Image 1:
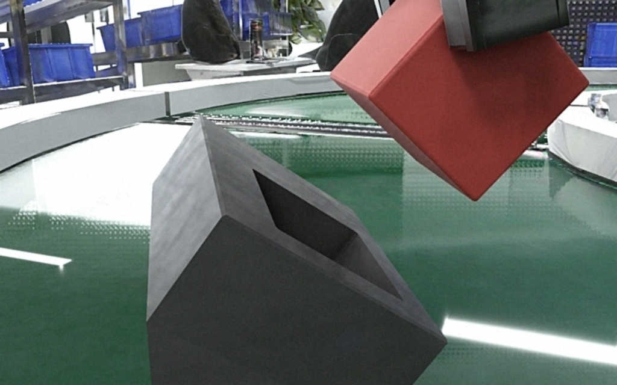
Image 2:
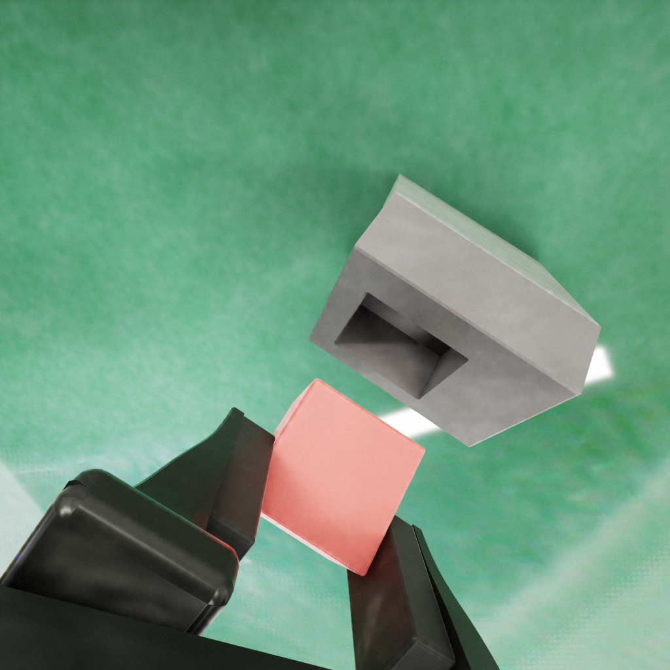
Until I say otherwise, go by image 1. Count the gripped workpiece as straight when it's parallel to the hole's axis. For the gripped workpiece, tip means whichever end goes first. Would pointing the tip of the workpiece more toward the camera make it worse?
Yes
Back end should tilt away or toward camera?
toward
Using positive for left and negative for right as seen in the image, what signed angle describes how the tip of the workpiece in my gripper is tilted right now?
6°
